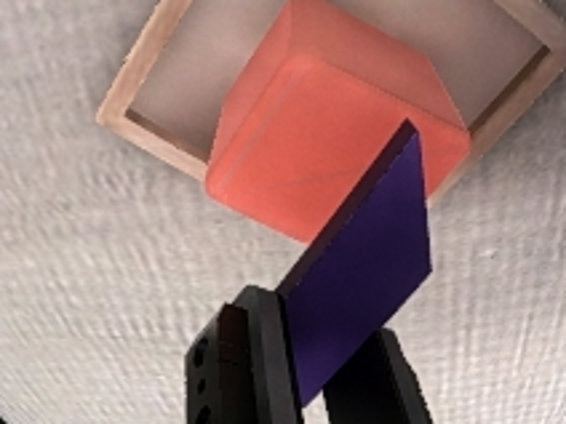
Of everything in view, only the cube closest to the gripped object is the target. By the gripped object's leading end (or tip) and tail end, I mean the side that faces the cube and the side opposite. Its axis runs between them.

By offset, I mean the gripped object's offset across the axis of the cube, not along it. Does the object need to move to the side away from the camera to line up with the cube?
No
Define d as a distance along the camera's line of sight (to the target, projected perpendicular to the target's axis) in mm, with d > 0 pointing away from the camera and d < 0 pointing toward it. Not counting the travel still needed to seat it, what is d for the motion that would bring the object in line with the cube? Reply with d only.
-6
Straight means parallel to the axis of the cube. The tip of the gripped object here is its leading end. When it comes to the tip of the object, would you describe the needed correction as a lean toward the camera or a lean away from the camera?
Toward
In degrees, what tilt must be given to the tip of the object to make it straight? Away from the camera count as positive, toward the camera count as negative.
-3.4°
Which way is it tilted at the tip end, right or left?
left
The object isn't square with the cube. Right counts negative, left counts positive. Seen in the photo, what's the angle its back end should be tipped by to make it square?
11.6°
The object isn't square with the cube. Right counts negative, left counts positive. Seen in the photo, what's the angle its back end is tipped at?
-11.6°
